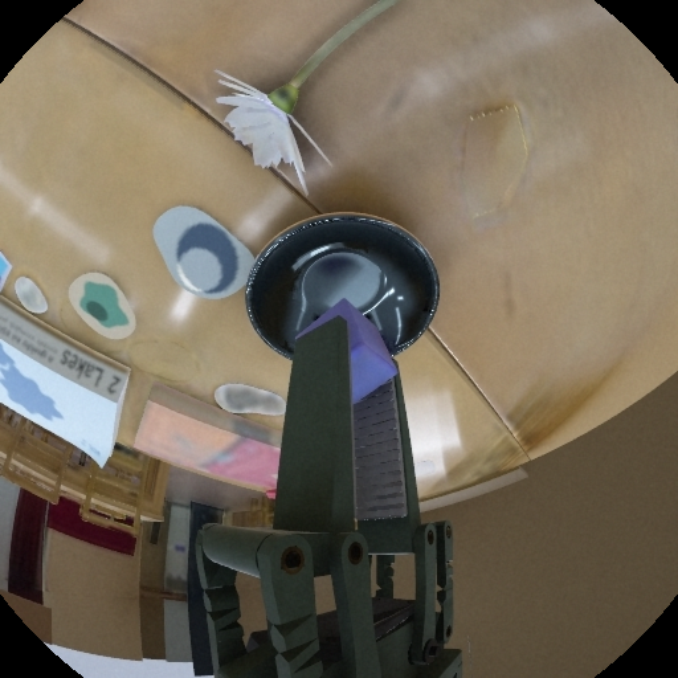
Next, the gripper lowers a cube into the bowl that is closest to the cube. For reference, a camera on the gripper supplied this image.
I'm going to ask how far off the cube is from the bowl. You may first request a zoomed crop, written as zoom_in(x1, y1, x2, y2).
zoom_in(100, 150, 460, 510)
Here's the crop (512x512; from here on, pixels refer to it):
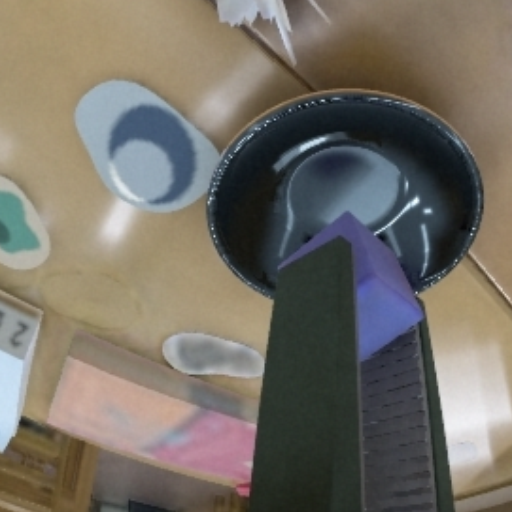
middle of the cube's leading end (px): (338, 259)
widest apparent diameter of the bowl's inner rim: 262 px
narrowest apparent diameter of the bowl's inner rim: 206 px
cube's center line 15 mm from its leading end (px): (348, 292)
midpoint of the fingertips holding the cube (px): (355, 295)
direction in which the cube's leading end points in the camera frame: [-0.22, -0.67, 0.71]

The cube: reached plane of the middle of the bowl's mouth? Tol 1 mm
no
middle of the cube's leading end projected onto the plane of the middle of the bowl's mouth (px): (335, 231)

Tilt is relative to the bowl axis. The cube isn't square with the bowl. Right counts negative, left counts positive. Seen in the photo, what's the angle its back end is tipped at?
-9.7°

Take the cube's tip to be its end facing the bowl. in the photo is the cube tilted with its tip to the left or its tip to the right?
left

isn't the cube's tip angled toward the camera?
no

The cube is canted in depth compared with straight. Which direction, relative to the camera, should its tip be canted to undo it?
Toward the camera

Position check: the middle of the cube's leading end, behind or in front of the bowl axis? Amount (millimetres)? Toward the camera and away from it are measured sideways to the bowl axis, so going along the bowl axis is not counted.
1 mm behind

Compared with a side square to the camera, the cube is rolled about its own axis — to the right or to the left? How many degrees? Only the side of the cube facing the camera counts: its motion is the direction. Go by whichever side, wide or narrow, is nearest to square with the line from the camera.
26.2 deg left
